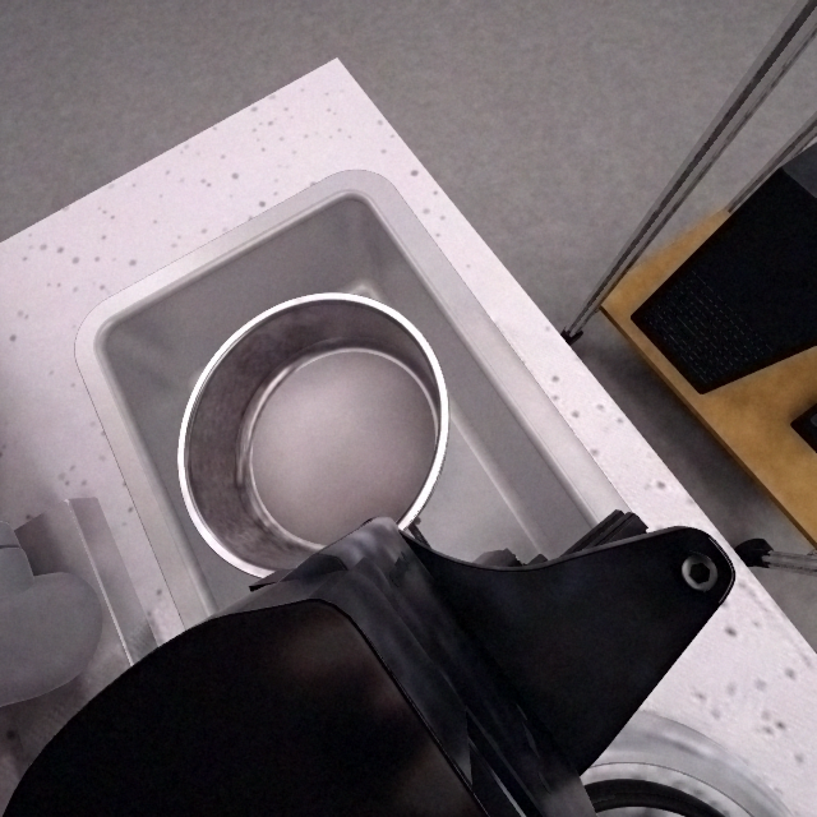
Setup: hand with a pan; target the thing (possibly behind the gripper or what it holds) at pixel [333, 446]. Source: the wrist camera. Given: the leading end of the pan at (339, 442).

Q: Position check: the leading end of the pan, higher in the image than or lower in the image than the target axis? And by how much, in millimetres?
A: lower, 2.2 mm
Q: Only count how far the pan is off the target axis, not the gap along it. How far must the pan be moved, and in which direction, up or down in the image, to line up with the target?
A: 2.2 mm up
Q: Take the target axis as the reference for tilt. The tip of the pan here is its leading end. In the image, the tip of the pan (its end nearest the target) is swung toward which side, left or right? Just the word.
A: right
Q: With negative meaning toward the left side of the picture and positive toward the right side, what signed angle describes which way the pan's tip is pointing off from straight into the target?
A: +11°
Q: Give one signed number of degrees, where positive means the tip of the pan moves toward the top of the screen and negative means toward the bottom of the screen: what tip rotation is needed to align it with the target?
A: 4
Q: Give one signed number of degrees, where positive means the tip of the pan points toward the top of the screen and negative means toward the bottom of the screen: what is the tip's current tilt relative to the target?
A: -4
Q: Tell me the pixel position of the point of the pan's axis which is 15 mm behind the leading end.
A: (322, 433)
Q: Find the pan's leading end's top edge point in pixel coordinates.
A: (346, 344)
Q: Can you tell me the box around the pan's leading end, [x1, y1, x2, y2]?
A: [245, 344, 445, 555]
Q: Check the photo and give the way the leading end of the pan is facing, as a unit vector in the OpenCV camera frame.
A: [0.26, 0.29, 0.92]
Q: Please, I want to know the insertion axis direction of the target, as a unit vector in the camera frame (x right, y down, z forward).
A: [0.07, 0.24, 0.97]
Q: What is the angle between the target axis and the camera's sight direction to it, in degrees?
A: 16 degrees
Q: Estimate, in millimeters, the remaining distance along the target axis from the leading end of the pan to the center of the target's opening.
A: 25.1 mm
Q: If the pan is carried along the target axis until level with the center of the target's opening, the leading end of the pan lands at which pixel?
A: (352, 451)
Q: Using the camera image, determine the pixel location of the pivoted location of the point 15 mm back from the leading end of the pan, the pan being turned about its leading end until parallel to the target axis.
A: (329, 435)
